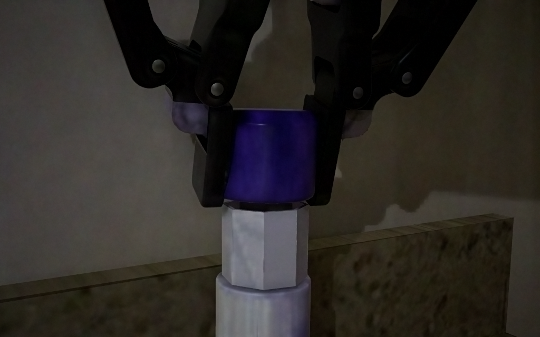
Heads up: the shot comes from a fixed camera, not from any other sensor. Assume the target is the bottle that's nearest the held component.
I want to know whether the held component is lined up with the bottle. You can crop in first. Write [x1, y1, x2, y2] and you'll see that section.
[180, 90, 350, 260]
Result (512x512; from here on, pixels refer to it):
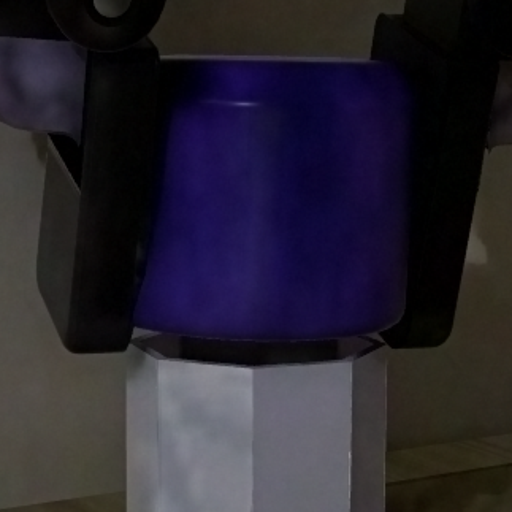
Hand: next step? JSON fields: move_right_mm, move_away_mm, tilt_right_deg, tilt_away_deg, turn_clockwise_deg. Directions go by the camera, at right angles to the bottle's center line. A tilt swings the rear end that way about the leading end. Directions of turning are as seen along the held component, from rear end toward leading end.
{"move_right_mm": 0.2, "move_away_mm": 0.3, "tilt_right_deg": -1, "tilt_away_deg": -1, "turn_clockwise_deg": 0}
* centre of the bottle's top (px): [255, 342]
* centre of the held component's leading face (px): [254, 318]
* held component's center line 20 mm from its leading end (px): [257, 153]
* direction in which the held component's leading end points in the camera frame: [-0.02, 0.99, 0.11]
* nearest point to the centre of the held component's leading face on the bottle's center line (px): [255, 318]
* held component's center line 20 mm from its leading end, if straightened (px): [255, 153]
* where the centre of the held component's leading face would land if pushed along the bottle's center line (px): [253, 343]
